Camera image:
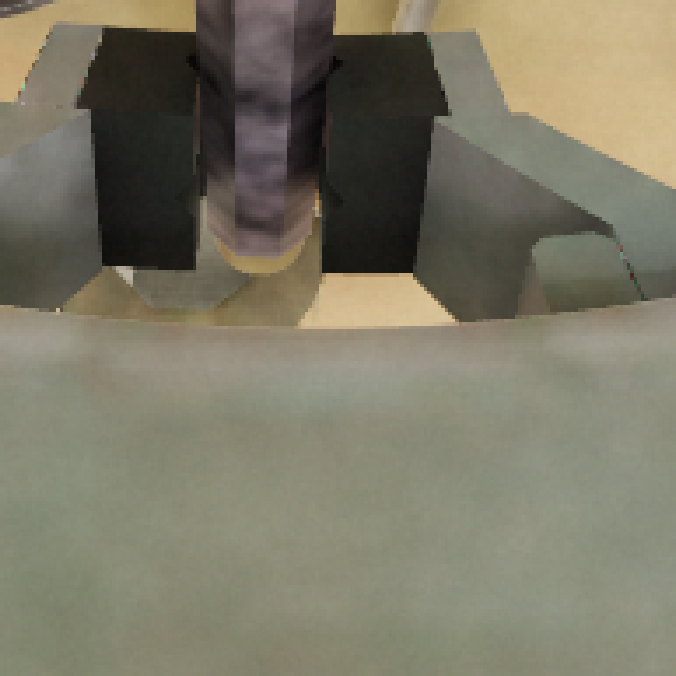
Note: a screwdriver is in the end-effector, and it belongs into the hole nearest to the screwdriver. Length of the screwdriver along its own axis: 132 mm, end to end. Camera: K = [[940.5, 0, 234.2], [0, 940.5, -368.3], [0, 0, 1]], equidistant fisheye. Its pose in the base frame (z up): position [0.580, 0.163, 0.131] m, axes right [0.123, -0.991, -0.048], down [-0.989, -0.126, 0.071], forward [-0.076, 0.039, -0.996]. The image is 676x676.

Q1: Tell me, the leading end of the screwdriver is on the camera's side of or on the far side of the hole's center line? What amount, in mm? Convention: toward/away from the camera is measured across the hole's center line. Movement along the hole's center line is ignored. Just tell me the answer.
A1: Camera's side, 1.4 mm

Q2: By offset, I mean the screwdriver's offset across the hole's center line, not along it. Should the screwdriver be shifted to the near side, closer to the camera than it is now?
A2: No

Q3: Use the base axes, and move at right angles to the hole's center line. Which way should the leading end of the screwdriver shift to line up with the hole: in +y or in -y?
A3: +y

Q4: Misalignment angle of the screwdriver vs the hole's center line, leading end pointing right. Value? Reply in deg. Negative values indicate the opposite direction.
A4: -1

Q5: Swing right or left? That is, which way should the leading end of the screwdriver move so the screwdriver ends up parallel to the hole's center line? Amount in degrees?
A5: Right, 1°

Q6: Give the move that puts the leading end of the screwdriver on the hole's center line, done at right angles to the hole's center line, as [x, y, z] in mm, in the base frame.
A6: [-0.8, 8.7, -0.4]

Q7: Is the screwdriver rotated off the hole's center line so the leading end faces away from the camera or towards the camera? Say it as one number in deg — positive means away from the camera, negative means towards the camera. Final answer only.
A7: -3

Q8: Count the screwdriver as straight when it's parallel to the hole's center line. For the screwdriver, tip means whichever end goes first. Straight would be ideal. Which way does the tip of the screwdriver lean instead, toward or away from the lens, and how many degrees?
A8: Toward the lens, 3°

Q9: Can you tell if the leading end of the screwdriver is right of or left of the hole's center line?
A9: Right

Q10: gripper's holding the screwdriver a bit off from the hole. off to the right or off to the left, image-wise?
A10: to the right

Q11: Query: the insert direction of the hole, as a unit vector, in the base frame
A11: [-0.90, -0.11, -0.42]

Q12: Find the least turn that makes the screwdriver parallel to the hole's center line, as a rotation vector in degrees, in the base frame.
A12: [0, -3, 0]

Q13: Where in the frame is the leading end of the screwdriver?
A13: [259, 240]

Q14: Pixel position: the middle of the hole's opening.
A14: [185, 248]

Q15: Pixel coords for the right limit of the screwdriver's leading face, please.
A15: [303, 237]

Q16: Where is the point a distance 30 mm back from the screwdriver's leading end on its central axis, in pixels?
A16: [264, 92]

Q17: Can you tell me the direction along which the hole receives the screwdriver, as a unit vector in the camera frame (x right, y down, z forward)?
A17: [0.01, 0.88, 0.48]

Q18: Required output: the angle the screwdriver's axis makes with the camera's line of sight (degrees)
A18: 28°

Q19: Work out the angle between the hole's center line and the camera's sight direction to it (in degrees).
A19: 24°

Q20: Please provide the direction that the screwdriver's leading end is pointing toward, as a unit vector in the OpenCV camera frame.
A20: [0.01, 0.90, 0.43]

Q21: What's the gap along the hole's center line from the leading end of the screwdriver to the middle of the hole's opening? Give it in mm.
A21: 4.6 mm

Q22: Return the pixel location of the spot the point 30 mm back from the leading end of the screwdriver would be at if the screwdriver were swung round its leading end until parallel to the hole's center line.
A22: [261, 107]

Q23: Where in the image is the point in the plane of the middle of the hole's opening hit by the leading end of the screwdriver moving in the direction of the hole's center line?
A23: [259, 255]
